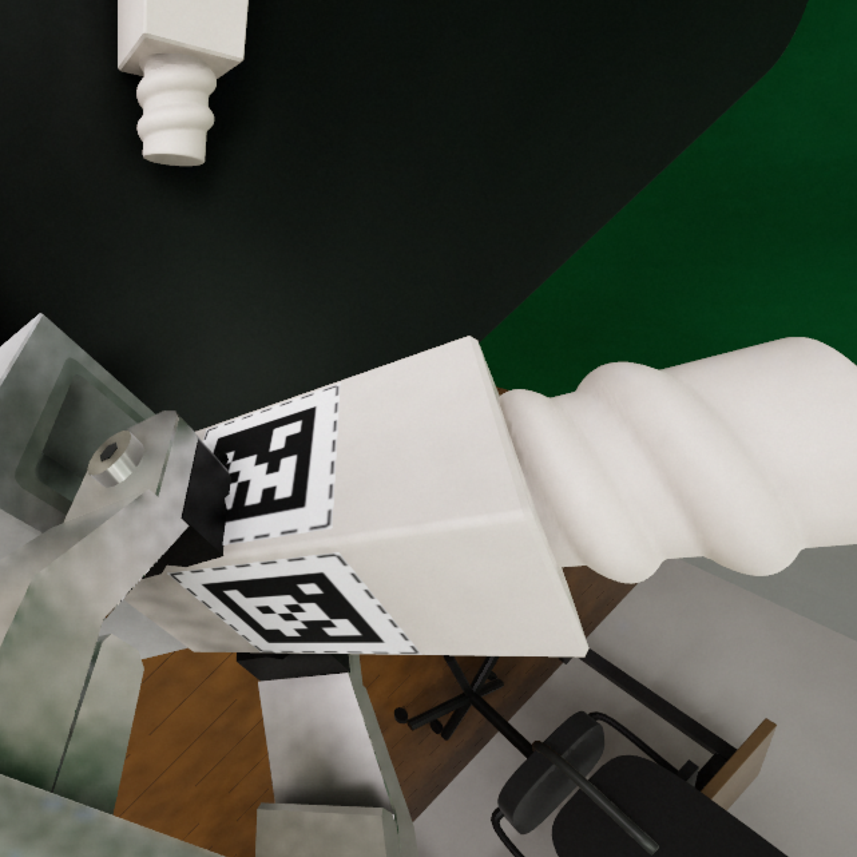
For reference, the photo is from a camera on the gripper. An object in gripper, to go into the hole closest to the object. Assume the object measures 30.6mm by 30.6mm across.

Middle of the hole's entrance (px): (111, 458)
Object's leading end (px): (169, 545)
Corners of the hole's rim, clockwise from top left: (75, 371), (164, 446), (149, 551), (32, 476)
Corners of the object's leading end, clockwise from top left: (147, 446), (225, 525), (193, 653), (88, 575)
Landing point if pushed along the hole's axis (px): (133, 560)
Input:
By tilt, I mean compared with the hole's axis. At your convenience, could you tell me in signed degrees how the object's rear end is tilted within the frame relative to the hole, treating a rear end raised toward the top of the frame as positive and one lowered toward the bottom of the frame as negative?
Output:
-8°
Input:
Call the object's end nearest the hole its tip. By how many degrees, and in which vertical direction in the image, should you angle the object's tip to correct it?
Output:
8° down
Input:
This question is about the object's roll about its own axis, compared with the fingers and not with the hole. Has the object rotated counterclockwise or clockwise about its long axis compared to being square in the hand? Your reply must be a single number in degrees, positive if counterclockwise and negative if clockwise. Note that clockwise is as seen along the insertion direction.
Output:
-1
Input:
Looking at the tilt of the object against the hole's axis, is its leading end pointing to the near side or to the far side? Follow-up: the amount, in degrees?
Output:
Far side, 7°
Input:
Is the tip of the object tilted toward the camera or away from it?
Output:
away
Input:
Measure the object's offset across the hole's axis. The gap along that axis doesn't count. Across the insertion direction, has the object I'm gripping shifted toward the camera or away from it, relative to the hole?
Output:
It has shifted toward the camera.
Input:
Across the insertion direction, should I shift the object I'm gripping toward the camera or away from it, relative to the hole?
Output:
I should shift it away from the camera.
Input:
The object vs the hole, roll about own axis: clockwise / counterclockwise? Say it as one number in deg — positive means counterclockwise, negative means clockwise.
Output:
-6
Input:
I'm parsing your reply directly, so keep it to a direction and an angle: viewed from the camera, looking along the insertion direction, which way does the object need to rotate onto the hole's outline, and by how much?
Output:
counterclockwise 6°
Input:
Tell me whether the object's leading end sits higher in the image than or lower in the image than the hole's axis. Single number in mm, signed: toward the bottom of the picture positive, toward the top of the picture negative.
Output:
22.9
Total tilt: 10°
